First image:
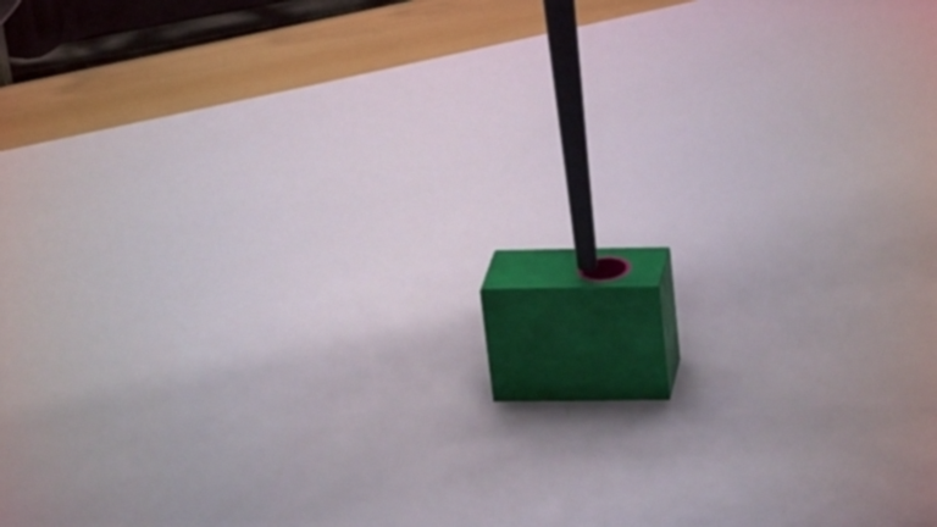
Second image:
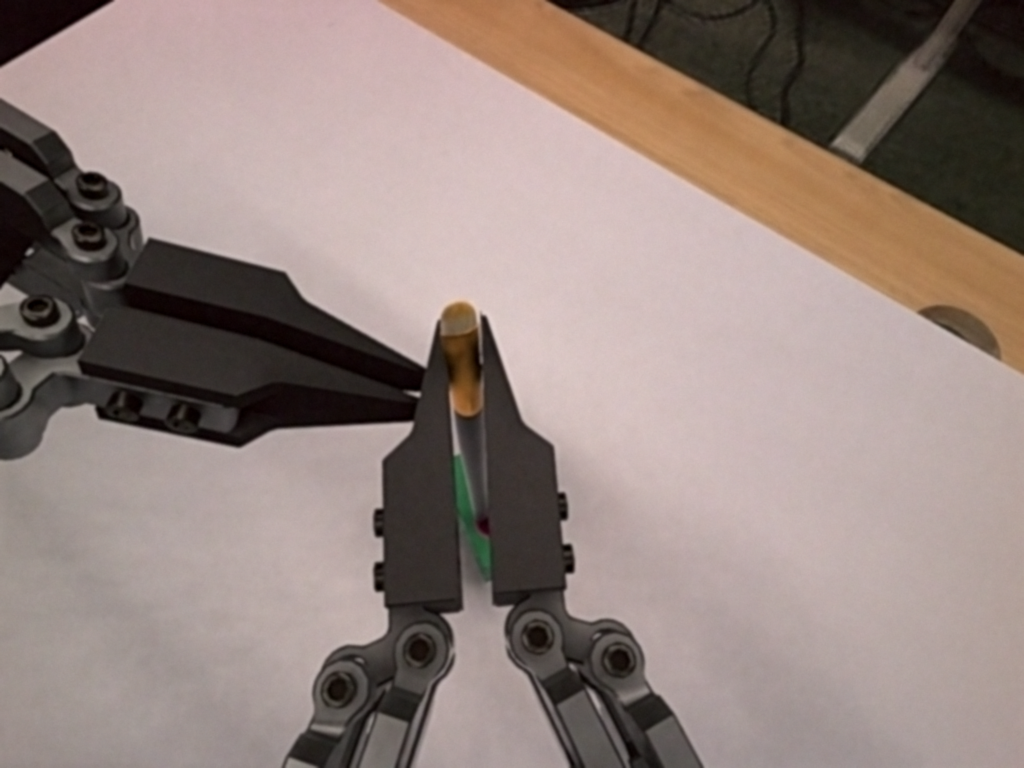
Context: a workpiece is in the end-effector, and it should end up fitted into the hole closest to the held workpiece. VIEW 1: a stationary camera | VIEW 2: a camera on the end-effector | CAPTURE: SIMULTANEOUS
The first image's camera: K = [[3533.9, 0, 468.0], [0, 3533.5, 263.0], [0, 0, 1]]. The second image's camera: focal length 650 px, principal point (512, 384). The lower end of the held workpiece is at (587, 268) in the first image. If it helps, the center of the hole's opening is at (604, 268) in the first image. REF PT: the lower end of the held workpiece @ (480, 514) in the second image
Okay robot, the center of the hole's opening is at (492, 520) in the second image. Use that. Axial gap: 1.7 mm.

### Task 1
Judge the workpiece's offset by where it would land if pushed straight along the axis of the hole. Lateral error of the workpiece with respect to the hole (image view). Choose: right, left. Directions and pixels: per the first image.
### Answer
Left
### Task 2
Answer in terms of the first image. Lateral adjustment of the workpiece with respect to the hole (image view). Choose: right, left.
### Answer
Right
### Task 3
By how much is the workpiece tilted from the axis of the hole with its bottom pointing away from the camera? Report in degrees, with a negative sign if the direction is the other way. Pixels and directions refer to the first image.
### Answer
1
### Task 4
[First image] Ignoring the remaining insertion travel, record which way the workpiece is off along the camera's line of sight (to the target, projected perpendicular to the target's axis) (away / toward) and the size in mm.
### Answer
Toward, 2 mm
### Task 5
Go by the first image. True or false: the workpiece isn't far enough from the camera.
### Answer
True
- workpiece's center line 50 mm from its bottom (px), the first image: (568, 92)
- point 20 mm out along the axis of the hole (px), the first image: (597, 199)
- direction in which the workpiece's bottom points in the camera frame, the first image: [0.11, 0.88, 0.46]
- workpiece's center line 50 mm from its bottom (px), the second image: (476, 475)
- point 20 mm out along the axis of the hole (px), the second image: (491, 507)
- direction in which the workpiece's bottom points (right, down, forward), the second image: [-0.02, 0.43, 0.90]
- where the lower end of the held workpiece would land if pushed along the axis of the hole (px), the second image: (480, 515)
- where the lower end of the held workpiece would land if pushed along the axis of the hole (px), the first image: (588, 274)
